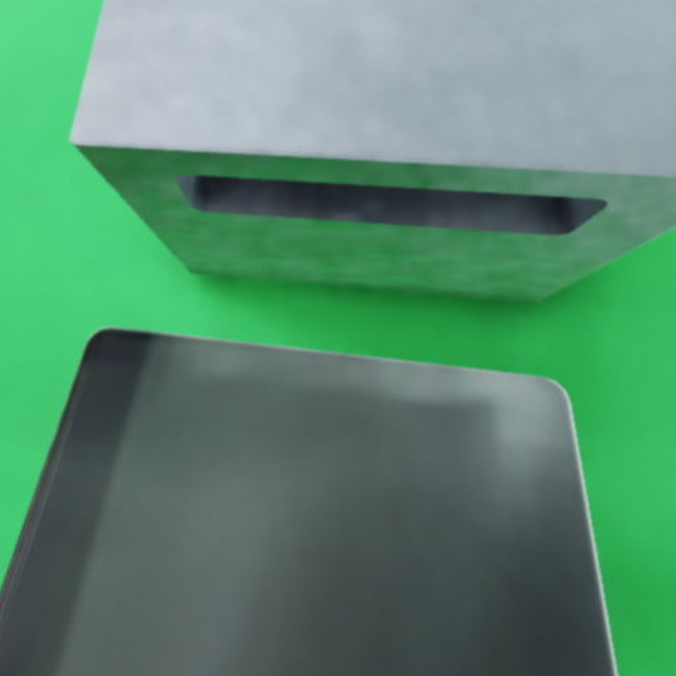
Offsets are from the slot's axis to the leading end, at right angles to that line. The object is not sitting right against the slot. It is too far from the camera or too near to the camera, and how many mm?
Too near to the camera, by 5 mm.

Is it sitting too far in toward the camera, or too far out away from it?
Too far in toward the camera

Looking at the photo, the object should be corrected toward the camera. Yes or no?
No

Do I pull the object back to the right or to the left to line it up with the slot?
right

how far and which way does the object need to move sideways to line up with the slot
9 mm right

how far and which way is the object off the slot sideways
9 mm left

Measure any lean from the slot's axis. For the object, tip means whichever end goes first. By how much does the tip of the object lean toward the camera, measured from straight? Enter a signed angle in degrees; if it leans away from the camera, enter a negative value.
-16°

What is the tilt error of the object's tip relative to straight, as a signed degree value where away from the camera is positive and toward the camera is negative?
+16°

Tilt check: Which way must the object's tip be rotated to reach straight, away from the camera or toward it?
The tip must be rotated 16° toward the camera.
